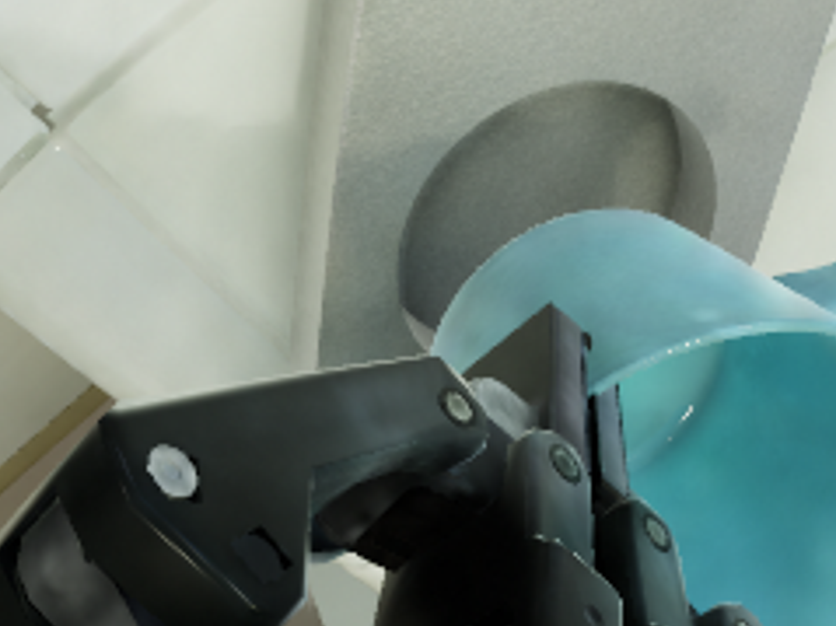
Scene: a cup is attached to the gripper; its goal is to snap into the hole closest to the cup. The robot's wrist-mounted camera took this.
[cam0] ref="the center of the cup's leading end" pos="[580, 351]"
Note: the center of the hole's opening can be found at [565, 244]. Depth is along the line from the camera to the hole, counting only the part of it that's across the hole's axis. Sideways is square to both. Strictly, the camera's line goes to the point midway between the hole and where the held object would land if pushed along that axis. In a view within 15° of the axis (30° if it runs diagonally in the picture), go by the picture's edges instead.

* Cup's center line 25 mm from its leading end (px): [627, 421]
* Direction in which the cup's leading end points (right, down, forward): [-0.43, -0.59, 0.69]
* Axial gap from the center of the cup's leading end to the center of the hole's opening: 24.1 mm
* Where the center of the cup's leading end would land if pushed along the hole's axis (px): [536, 287]
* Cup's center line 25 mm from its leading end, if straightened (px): [631, 427]

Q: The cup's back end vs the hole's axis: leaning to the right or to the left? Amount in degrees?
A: 0 deg

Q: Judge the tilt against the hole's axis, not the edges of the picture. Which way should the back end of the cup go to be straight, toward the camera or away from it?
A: Away from the camera, by 5°.

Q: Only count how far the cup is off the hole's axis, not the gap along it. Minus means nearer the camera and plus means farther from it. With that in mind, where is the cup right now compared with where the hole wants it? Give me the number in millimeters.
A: +5.5 mm
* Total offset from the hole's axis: 11.9 mm
